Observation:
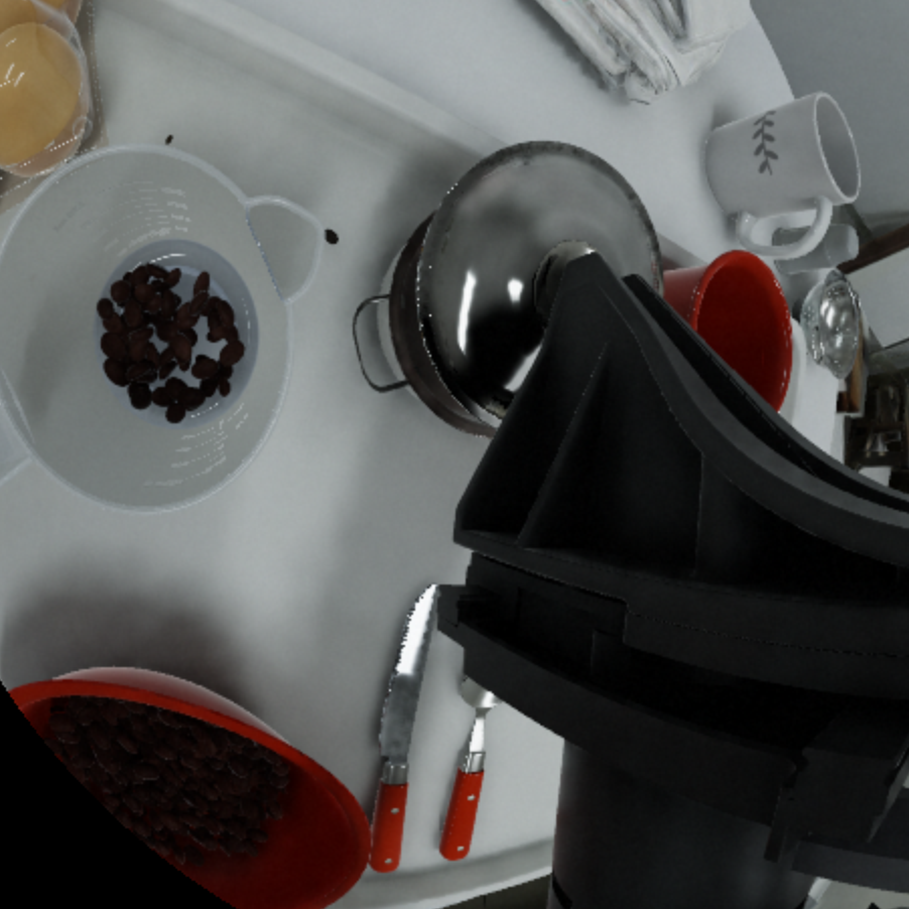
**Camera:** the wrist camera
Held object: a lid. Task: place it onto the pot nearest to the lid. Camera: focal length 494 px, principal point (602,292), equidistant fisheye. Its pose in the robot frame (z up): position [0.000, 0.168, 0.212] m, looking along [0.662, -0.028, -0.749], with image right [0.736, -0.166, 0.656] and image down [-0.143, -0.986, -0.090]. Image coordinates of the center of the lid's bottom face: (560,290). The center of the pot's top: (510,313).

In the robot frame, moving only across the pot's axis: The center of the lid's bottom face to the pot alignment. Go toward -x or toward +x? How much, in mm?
8 mm +x
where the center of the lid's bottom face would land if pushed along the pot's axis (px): (490,301)
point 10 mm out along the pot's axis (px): (523,311)

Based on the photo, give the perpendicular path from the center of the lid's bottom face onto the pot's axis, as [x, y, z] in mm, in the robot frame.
[8.1, -6.0, 0.0]

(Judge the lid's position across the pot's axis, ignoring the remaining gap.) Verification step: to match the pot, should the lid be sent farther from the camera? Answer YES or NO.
YES

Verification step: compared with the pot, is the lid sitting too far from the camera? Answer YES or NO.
NO

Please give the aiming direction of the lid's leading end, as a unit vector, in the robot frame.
[0.03, 0.12, -0.99]
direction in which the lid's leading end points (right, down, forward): [-0.65, -0.03, 0.76]
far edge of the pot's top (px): (604,299)

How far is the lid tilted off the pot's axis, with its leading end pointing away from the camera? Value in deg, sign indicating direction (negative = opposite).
+1

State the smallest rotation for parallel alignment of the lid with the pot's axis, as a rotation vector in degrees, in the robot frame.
[-7, 2, 0]
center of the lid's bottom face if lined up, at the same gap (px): (583,305)
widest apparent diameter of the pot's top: 250 px
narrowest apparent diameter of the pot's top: 216 px

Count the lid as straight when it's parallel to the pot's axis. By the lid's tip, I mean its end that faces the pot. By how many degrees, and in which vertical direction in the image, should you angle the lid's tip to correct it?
7° down

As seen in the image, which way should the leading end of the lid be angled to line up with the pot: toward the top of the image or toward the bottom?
bottom
